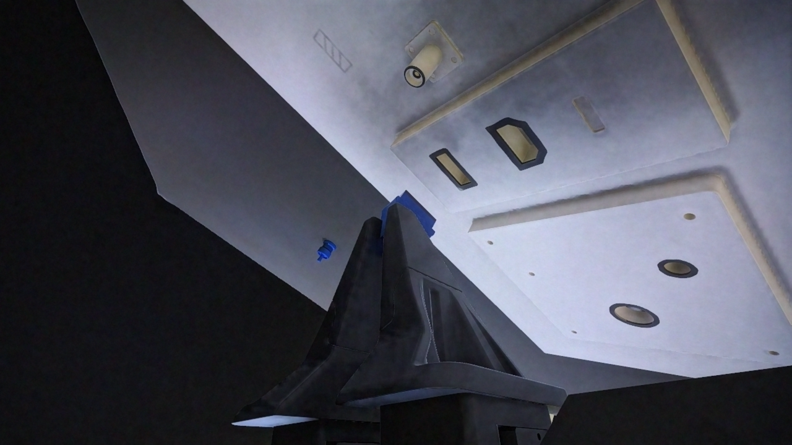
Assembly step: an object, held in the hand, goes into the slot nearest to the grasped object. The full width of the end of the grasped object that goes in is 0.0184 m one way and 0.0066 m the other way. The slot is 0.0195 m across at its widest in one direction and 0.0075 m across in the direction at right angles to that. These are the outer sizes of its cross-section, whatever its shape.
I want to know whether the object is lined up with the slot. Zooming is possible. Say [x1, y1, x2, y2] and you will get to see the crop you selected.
[370, 130, 510, 270]
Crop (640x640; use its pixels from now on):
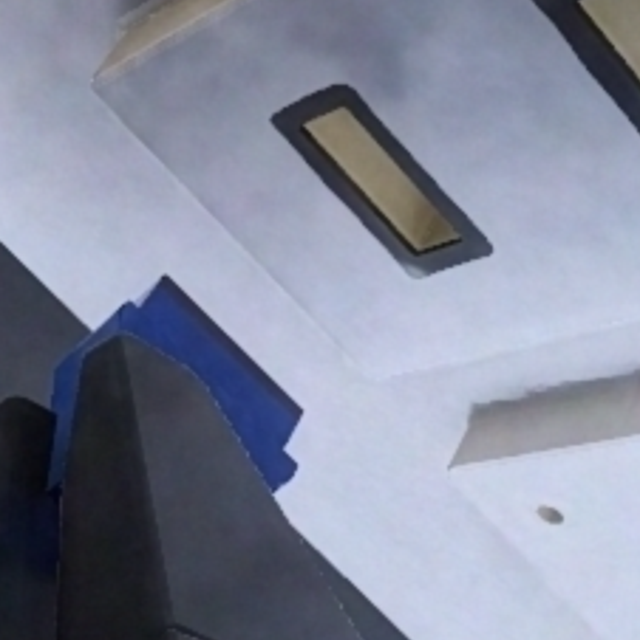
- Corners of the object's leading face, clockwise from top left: (121, 313), (165, 272), (305, 411), (258, 447)

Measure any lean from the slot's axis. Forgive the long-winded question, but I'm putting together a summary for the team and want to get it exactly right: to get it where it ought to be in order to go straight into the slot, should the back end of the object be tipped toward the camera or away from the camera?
Away
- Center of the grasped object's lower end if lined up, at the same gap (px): (256, 389)

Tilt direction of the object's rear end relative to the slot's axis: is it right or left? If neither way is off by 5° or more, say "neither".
neither

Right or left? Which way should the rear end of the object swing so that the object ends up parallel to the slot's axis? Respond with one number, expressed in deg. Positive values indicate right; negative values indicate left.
0
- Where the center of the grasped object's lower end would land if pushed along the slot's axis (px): (340, 159)
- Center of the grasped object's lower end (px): (212, 361)
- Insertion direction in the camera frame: [0.48, -0.75, 0.46]

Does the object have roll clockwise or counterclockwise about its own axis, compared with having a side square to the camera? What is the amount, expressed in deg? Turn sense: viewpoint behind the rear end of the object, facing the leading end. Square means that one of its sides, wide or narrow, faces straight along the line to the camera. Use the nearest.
14° clockwise
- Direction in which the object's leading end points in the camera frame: [0.35, -0.50, 0.79]
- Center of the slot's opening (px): (380, 184)
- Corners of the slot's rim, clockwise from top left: (295, 127), (344, 105), (465, 241), (413, 257)
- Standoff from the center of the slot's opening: 2.8 cm
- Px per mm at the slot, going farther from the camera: 6.3

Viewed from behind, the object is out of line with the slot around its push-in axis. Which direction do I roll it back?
Clockwise

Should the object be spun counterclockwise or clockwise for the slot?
Clockwise
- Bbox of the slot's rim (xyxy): [295, 105, 465, 257]
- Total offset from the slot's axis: 0.5 cm
